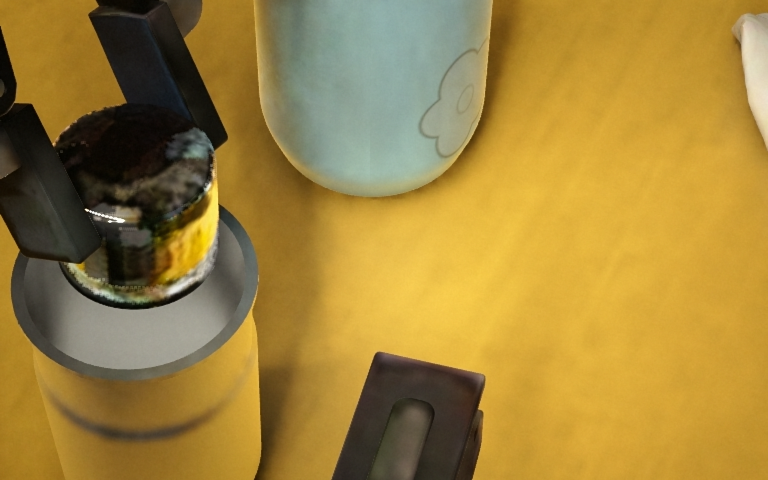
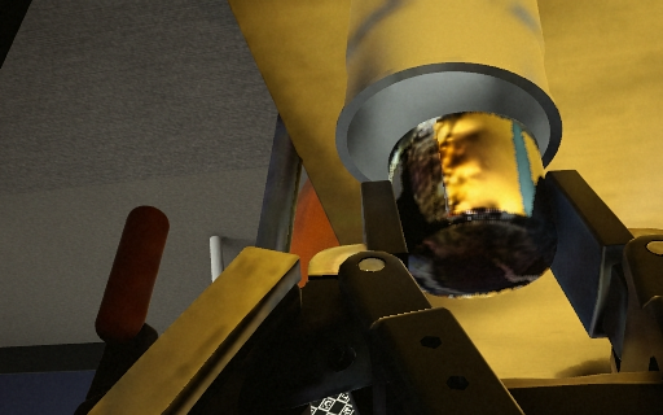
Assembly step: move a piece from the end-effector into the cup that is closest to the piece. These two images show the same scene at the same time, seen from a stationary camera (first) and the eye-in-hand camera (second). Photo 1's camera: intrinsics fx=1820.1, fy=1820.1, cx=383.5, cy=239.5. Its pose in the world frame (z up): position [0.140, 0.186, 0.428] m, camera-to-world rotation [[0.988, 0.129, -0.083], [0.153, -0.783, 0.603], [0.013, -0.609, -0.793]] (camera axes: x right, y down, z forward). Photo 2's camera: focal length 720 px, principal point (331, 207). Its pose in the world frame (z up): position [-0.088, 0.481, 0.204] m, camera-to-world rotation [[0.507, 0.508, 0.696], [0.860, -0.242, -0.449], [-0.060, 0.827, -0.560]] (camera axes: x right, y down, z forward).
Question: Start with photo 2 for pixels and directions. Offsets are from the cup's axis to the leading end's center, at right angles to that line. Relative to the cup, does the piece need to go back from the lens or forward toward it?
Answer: Back from the lens, 0.8 mm.
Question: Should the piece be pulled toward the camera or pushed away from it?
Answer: pushed
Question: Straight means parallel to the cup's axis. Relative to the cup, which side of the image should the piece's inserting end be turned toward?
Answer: Right
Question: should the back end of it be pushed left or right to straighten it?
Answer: left
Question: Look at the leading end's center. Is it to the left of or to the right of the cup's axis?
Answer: right
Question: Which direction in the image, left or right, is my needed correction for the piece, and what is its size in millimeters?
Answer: Left, 3.8 mm
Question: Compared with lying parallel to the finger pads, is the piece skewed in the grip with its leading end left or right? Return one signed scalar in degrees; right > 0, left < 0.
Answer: 2
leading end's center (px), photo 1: (138, 248)
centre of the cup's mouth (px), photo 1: (135, 279)
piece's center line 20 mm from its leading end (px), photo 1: (132, 190)
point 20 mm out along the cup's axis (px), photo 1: (126, 227)
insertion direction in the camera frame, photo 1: [-0.01, 0.61, 0.79]
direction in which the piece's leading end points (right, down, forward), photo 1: [-0.03, 0.65, 0.76]
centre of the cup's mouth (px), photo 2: (446, 140)
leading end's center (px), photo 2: (462, 159)
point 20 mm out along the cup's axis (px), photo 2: (448, 204)
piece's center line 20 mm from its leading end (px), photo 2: (470, 225)
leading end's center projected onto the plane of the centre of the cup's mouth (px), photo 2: (460, 137)
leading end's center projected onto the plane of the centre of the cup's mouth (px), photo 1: (141, 266)
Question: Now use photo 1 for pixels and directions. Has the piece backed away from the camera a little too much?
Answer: Yes
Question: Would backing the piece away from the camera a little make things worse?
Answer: Yes
